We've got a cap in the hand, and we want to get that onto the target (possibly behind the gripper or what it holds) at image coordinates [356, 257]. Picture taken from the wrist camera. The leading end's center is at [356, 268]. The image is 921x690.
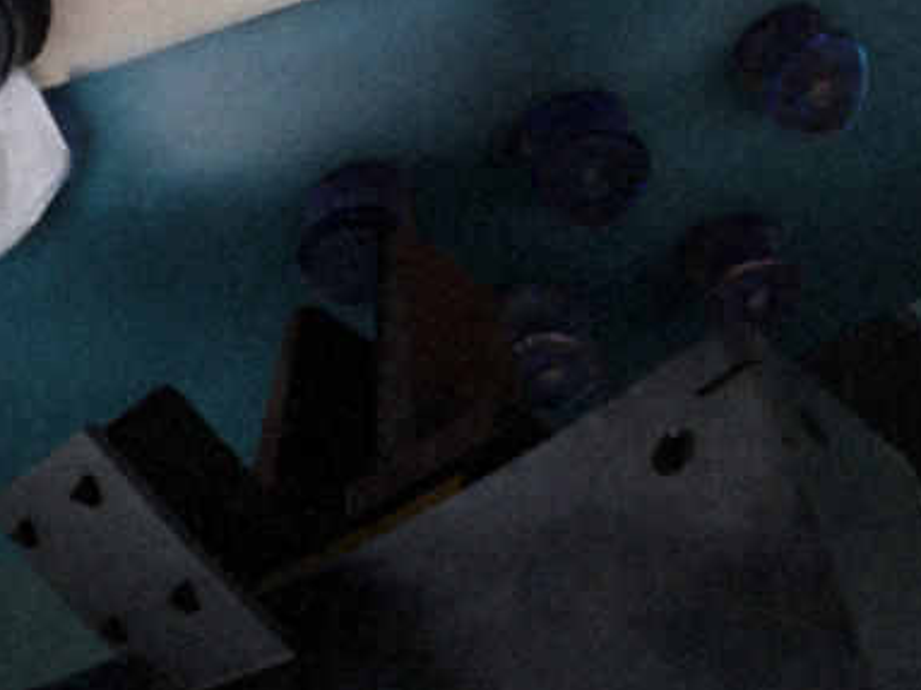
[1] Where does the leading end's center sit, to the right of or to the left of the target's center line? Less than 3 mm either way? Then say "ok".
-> ok
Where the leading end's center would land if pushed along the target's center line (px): [357, 255]

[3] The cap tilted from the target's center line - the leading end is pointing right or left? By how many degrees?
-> 0.0°

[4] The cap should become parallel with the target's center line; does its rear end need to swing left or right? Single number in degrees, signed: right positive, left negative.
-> 0.0
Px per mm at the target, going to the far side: 4.1
